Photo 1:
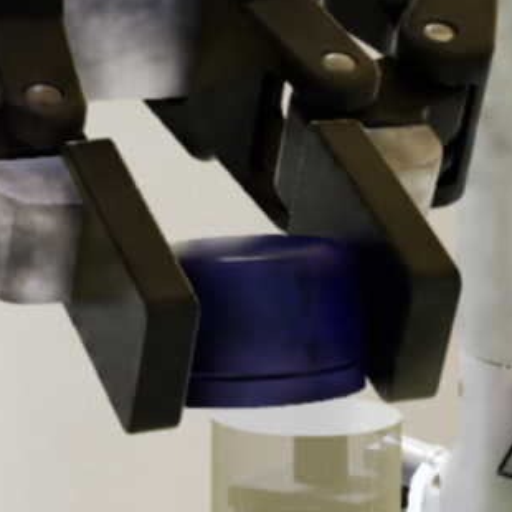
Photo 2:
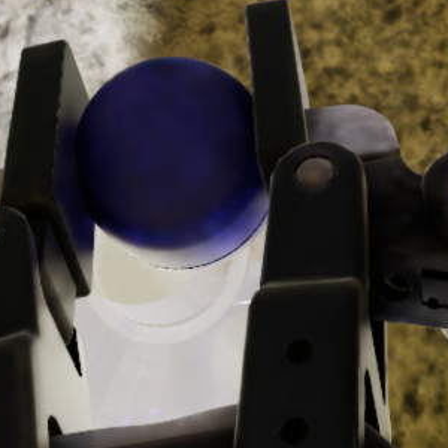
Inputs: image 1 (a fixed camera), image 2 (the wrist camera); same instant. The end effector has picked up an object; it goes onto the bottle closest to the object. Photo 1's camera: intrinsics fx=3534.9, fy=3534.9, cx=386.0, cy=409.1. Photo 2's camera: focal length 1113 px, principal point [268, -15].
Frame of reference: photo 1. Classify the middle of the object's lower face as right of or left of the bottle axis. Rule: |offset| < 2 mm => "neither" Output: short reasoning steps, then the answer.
Leading end at [251, 390], bottle at [306, 414]
Gap along the axis ≈ 5.0 mm
Pushed straight on, it lands at [252, 427]
Its miss has a component of 54.8 px left
Scale that way ≈ 7.43 px/mm
Offset = 54.8 / 7.43 = 7.4 mm
So: left
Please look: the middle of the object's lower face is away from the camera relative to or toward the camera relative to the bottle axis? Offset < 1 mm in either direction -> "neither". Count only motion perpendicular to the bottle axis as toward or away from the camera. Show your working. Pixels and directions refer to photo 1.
Photo 1: leading end at [251, 390], bottle at [306, 414]
Photo 2: leading end at [187, 177], bottle at [139, 224]
Let g be the gap along the axis, d the offset away from photo 1's camera, and s the offset to the right in photo 1
s ≈ -7.4 mm
In photo 1 it looks 3.2 mm out along the axis: 0.98 g + 0.21 d = 3.2
In photo 2 it looks 10.9 mm across the axis (right is positive): -0.85 d - 0.52 s = 10.9
Solving: g = 5.0 mm, d = -8.3 mm
So: toward
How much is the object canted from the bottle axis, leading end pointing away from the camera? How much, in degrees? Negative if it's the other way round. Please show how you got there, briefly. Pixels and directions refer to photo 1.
Leading end at [251, 390]
20 mm back along its center line: [244, 241]
If it were straight, that would be at [250, 242]
The difference has a component of 1.2 px away from the camera
At about 1.22 px/mm, that's 1.2 / 1.22 = 1.0 mm
Its tail end leans asin(1.0 / 20) = 3° that way, so its leading end points toward the camera
So: -3
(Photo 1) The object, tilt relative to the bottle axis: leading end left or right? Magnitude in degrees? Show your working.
Leading end at [251, 390]
20 mm back along its center line: [244, 241]
If it were straight, that would be at [250, 242]
The difference has a component of 6.8 px left
At about 7.57 px/mm, that's 6.8 / 7.57 = 0.9 mm
Its tail end leans asin(0.9 / 20) = 3° that way, so its leading end points right
So: 3° right
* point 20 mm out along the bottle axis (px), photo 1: [306, 269]
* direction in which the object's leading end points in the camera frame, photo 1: [0.05, 0.99, 0.16]
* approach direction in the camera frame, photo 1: [0.00, 0.98, 0.21]
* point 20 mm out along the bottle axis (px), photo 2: [106, 190]
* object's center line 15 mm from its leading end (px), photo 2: [169, 154]
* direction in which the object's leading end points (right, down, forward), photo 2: [0.11, 0.40, 0.91]
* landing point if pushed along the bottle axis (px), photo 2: [193, 186]
